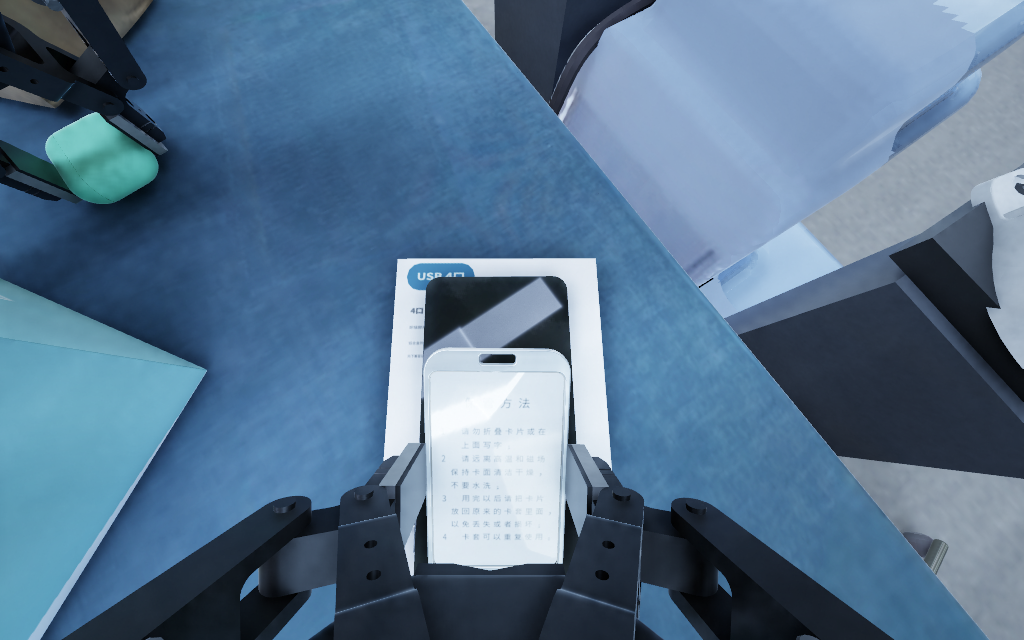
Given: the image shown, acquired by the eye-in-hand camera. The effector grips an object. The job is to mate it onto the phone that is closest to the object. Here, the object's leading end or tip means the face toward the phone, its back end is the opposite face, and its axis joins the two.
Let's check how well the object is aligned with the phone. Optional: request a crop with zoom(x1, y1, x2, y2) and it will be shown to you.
zoom(300, 110, 830, 640)
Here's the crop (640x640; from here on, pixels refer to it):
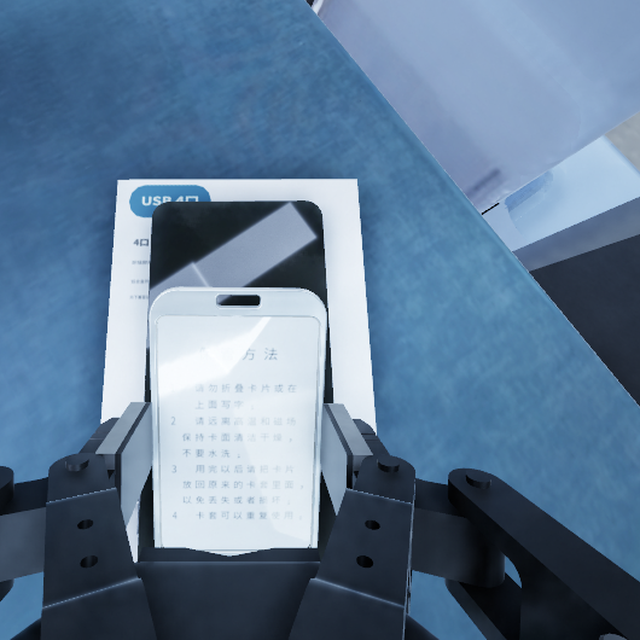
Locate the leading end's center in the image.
(237, 425)
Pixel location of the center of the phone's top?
(239, 401)
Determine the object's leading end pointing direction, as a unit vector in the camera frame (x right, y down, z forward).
[-0.02, -0.16, 0.99]
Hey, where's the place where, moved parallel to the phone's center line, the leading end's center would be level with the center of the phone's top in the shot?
(238, 419)
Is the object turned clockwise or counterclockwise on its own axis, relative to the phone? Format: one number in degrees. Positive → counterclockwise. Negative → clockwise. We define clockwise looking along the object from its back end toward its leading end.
-1
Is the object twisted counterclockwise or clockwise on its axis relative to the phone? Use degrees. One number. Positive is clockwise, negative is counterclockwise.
1
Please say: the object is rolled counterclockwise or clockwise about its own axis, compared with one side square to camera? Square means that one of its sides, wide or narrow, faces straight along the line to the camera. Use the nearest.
Counterclockwise
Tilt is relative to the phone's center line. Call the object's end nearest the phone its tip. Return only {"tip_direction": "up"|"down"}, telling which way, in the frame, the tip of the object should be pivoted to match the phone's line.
{"tip_direction": "down"}
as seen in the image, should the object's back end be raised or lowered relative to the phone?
it should be raised.
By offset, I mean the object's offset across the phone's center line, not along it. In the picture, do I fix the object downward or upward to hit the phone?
Fix it upward in the picture.
